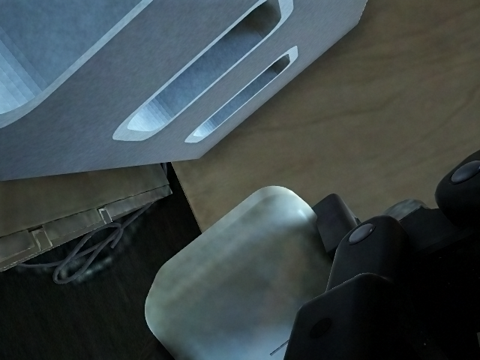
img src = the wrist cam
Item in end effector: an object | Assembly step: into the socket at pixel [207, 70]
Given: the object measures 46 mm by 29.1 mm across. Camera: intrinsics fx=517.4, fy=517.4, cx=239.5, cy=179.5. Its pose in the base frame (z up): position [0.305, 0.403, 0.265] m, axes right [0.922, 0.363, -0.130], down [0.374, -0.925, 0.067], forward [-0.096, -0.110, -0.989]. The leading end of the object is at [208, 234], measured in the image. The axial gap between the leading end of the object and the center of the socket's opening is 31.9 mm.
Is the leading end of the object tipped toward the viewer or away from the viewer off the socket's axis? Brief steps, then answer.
If it were straight, the object would be seen about 91° from end-on
It's seen about 98° from end-on
Its rear end leans 98 - 91 = 7° away from the viewer, so its leading end points toward the viewer
=> toward
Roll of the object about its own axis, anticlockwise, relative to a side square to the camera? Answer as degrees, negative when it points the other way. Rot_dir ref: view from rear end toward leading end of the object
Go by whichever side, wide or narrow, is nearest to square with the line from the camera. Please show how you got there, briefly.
Across its leading end, its midline runs from [146, 283] to [271, 184]
Square to the camera, that would run from [145, 286] to [269, 184]
So it's rolled about 8° anticlockwise
=> 8
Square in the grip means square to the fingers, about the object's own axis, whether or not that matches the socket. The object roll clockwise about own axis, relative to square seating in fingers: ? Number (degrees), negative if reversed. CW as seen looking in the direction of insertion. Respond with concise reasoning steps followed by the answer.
Across its leading end, its midline runs from [146, 283] to [271, 184]
Square in the fingers, that would run from [148, 280] to [272, 186]
So it's rolled about 7° clockwise
=> 7
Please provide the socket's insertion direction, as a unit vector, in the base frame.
[-0.88, 0.48, 0.00]
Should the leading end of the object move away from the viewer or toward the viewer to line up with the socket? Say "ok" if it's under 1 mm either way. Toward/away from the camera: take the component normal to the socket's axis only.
away
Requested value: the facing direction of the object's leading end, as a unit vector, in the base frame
[-0.85, 0.50, 0.13]
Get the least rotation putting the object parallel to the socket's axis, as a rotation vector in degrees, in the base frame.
[-4, -7, 2]
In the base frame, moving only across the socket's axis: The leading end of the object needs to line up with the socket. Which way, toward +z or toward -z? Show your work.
Move to the right ≈ 25.3 mm, along [0.47, 0.87, -0.15]
Move away from the viewer ≈ 4.1 mm, along [-0.07, -0.14, -0.99]
z: 25.3 × -0.15 + 4.1 × -0.99 = -7.9 mm
=> -z
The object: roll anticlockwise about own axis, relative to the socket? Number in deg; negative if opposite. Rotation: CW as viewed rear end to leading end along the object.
-6
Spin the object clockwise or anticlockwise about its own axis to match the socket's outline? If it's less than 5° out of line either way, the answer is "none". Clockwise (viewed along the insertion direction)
anticlockwise
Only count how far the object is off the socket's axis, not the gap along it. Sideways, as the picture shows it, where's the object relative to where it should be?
Too far left
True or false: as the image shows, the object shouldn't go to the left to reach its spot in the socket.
True
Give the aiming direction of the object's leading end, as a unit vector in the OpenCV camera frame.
[-0.62, -0.78, -0.10]
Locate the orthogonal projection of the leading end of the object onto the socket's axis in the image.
[288, 168]
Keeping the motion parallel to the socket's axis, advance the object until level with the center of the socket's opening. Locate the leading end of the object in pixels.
[125, 132]
